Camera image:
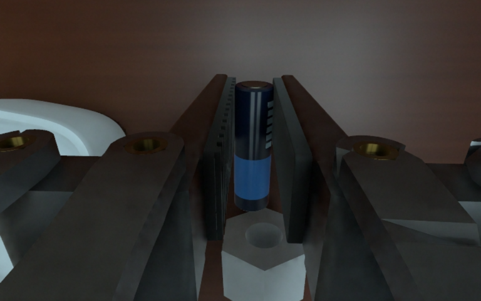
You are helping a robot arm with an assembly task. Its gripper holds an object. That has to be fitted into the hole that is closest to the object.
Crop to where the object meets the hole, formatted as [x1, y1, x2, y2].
[140, 71, 370, 301]
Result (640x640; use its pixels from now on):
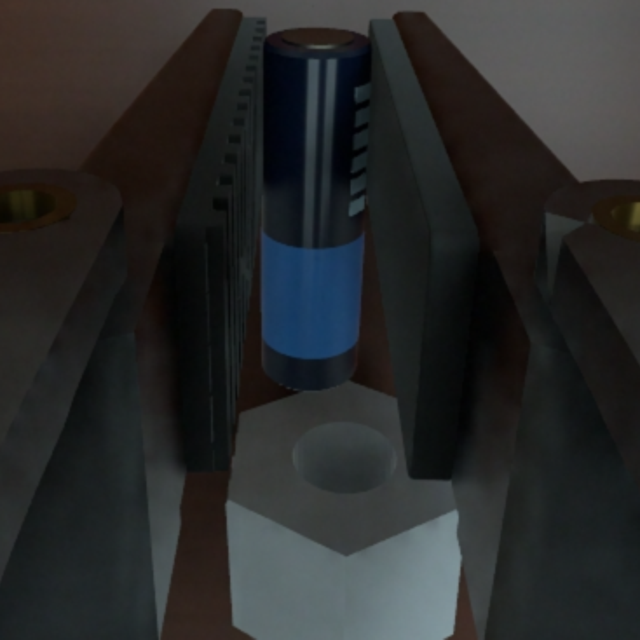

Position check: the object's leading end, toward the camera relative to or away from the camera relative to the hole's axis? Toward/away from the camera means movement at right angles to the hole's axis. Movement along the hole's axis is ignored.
Away

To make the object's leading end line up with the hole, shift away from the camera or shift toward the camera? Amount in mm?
Toward, 6 mm

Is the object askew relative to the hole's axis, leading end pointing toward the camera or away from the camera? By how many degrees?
Toward, 0.8°

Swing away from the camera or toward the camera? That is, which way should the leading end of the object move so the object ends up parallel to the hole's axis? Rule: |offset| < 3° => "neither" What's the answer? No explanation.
neither

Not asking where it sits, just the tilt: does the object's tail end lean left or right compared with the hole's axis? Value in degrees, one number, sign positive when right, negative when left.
1.4

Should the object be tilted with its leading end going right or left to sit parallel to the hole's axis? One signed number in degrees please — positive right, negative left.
1.4

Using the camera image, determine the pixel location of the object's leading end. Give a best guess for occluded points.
[308, 373]

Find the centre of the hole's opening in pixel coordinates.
[344, 455]

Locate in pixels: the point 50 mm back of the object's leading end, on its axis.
[317, 37]

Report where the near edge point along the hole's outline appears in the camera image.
[345, 493]

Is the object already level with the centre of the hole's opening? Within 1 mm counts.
No

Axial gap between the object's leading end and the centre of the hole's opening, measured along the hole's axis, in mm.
10 mm

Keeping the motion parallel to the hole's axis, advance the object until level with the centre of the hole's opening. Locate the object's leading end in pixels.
[309, 428]
